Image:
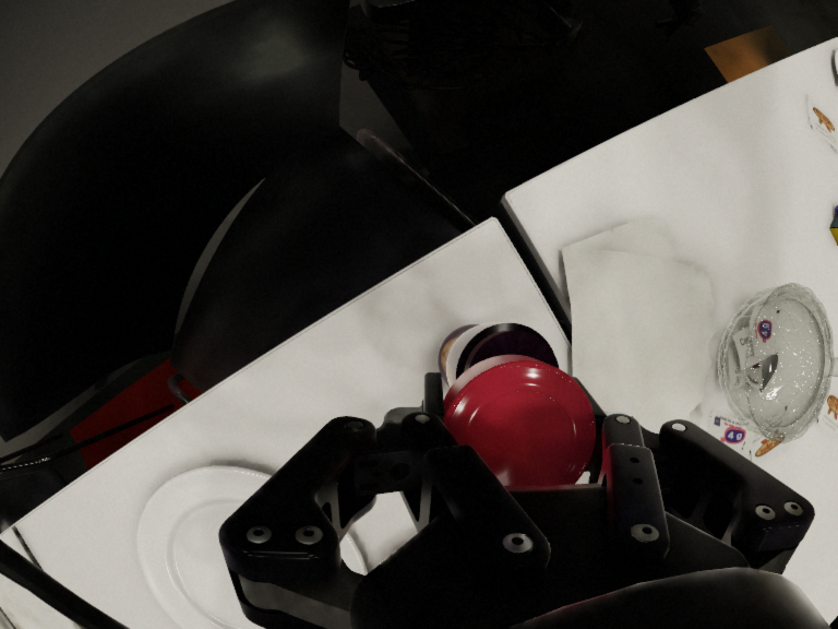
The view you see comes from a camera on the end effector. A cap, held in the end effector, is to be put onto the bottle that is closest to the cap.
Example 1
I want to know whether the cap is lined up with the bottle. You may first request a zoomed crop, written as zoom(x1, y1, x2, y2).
zoom(310, 260, 610, 560)
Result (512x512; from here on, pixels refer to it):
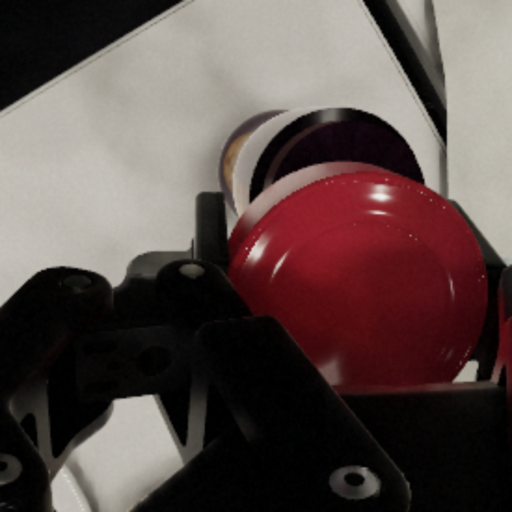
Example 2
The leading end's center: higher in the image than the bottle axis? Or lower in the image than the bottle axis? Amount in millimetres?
12 mm lower
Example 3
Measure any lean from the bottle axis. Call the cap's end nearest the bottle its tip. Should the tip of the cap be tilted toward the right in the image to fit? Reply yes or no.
no
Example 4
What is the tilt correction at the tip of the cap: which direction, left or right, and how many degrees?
Left, 4°
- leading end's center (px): (339, 280)
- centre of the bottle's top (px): (350, 203)
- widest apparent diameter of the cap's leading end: 239 px
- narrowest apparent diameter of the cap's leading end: 222 px
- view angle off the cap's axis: 18 deg
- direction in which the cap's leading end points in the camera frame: [0.02, 0.00, 1.00]
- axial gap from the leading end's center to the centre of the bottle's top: 35 mm
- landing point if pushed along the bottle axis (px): (304, 249)
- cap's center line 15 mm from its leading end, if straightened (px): (359, 297)
